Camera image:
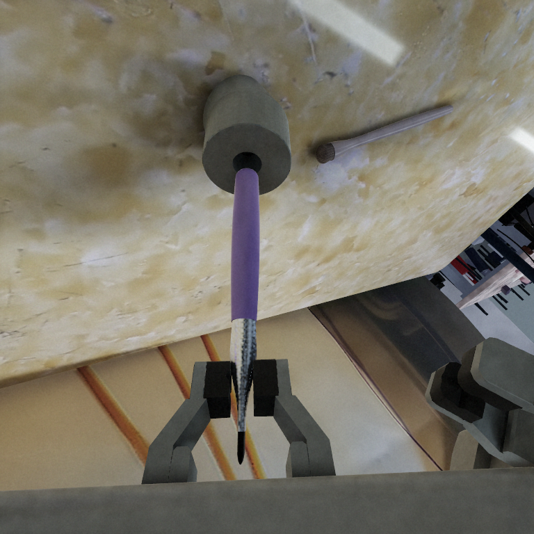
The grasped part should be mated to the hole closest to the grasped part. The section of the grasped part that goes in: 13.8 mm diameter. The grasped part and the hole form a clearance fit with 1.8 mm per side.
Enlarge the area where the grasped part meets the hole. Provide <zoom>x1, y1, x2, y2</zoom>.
<zoom>170, 110, 330, 270</zoom>
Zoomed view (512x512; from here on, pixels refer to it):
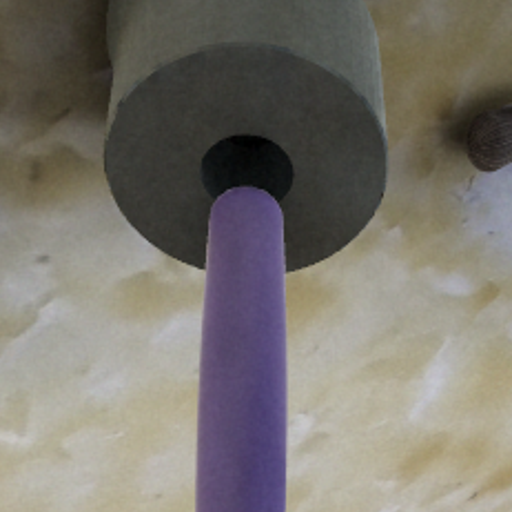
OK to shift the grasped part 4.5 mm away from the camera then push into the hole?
No. Tilt the grasped part's tail end 9.1° toward the camera, pivoting on its leading end. Then make that move, and push it straight in.
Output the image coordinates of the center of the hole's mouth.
(247, 174)
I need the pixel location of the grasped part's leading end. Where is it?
(246, 197)
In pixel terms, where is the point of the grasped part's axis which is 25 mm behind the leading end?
(244, 315)
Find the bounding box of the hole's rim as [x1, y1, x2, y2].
[200, 134, 293, 211]
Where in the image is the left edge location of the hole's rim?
(200, 172)
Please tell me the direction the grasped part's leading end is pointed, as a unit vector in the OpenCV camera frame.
[-0.01, -0.91, 0.42]
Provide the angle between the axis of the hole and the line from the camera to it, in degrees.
39.0
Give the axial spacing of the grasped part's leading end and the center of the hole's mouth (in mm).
11.8
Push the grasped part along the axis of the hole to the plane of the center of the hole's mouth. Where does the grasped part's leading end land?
(247, 154)
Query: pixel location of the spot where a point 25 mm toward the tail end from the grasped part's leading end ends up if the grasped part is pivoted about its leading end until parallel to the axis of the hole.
(244, 299)
